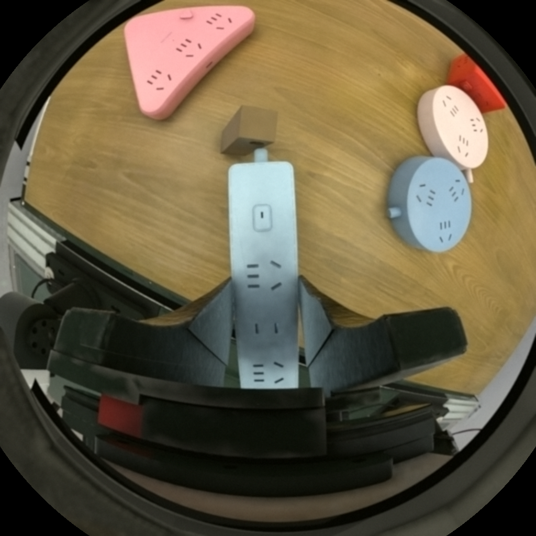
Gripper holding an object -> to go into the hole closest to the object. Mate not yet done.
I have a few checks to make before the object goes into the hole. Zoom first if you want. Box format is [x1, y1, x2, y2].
[210, 100, 310, 200]
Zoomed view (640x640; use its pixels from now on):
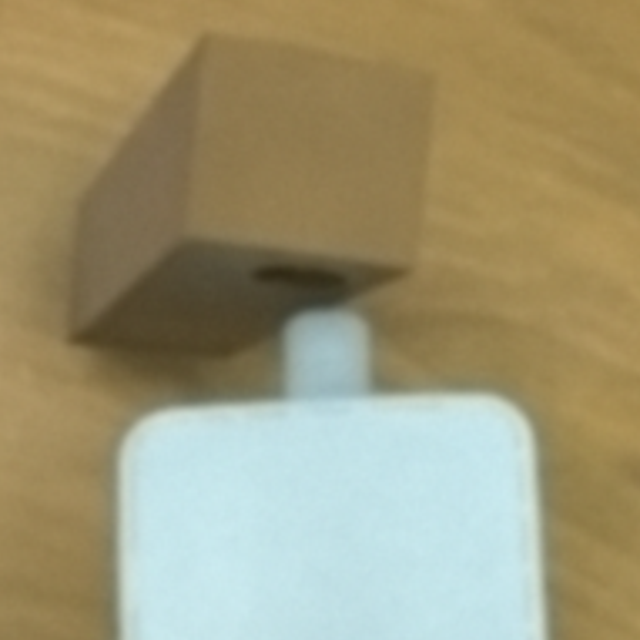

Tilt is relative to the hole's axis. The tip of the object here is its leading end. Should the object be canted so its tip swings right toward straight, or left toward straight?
Right

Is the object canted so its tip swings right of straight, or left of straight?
Left

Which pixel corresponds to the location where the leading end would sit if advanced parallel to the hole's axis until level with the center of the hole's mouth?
(327, 295)

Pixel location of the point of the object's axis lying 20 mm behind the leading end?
(330, 486)

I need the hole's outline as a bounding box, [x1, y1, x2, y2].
[249, 265, 348, 287]

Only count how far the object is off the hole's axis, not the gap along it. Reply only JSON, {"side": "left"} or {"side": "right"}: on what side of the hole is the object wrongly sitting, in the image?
{"side": "right"}

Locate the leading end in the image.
(325, 325)

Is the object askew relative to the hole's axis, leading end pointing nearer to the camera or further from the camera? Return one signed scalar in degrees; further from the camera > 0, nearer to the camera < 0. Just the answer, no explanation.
15

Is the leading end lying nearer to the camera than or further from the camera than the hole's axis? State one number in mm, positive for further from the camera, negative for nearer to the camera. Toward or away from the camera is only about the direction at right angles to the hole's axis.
8.8

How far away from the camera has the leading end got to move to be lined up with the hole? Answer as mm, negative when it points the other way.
-8.8

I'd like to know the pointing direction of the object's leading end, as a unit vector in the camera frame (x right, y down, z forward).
[-0.04, -1.00, -0.09]

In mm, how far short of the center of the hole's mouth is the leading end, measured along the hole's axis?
3.6 mm
